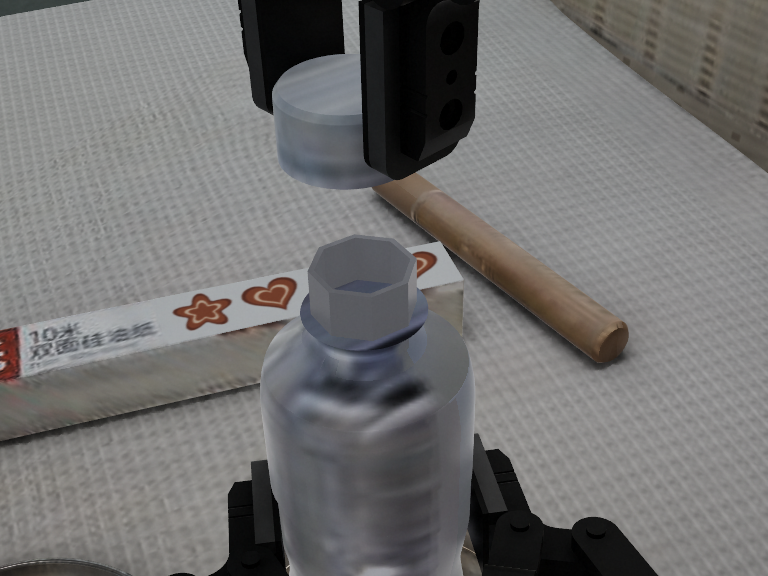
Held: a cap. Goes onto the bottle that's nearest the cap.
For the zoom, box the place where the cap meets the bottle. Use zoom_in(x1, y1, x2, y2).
zoom_in(190, 0, 560, 370)
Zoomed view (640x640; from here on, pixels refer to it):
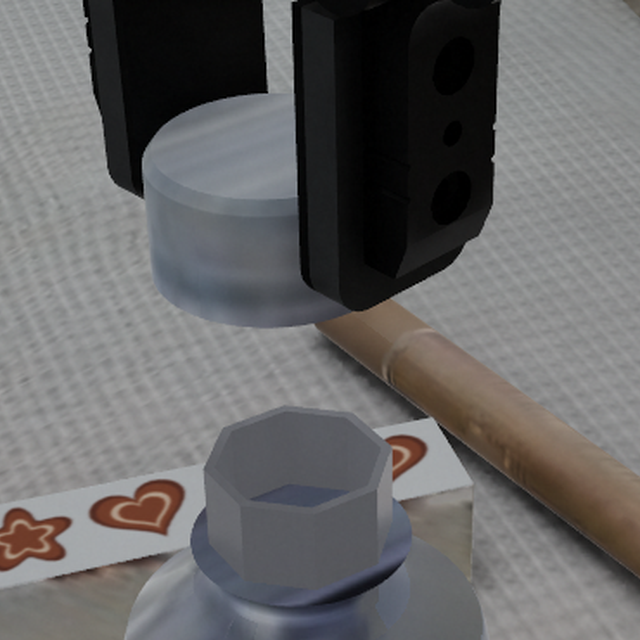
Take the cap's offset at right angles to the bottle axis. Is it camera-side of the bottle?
Yes.
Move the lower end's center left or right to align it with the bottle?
Right
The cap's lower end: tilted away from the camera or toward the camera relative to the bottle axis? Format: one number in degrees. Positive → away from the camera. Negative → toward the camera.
-1
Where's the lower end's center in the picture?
x=275, y=263
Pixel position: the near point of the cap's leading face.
x=277, y=328
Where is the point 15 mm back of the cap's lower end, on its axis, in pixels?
x=270, y=155
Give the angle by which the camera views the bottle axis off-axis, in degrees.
54 degrees
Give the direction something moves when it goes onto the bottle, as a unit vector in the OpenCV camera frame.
[0.02, 0.80, 0.61]
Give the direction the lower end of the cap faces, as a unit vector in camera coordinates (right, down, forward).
[0.02, 0.81, 0.59]
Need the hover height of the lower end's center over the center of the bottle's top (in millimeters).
31.3 mm
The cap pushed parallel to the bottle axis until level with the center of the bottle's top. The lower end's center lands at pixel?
x=284, y=463
